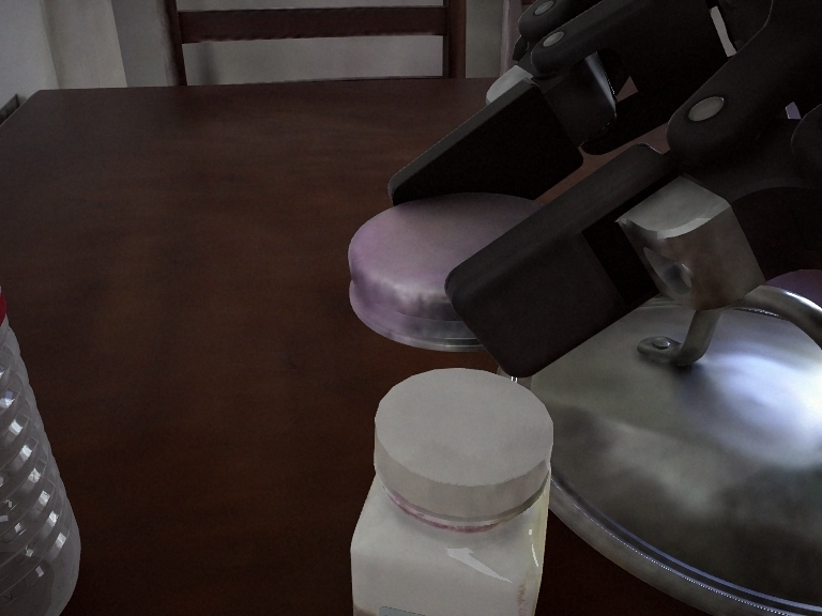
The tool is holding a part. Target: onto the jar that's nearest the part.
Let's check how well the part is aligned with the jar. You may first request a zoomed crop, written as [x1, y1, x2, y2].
[190, 120, 640, 570]
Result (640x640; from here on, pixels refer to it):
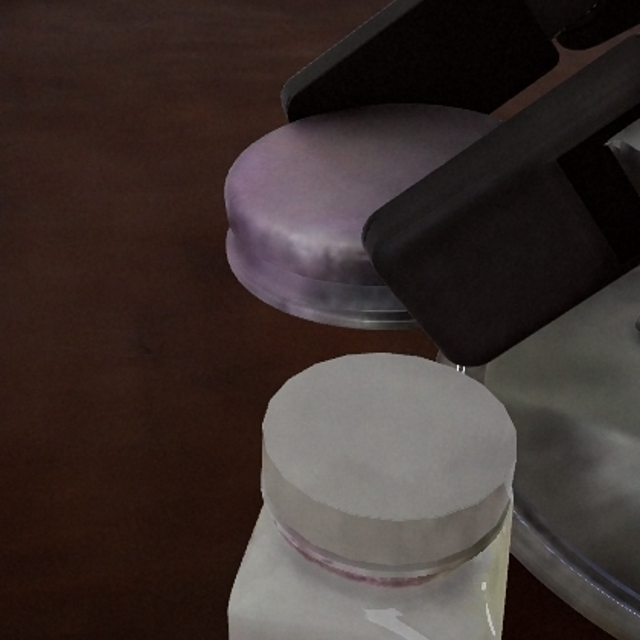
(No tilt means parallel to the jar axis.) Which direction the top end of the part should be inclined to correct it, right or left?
It should be inclined to the right.
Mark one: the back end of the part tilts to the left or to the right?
left
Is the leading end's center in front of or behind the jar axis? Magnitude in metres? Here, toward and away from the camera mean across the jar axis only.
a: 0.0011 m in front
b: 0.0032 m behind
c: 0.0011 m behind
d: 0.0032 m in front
a
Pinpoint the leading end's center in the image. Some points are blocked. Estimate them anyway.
x=391, y=237
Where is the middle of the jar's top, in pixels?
x=389, y=427
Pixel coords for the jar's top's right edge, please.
x=517, y=438
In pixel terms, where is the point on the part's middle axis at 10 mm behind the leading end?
x=389, y=169
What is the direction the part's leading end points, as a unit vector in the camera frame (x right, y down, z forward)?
[0.07, 0.86, 0.51]
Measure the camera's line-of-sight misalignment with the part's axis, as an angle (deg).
61
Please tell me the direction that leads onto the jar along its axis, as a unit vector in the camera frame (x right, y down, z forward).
[-0.02, 0.85, 0.52]
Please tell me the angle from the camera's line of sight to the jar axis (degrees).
50
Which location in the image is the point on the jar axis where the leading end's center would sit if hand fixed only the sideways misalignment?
x=404, y=234
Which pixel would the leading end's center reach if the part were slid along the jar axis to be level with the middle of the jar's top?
x=377, y=431
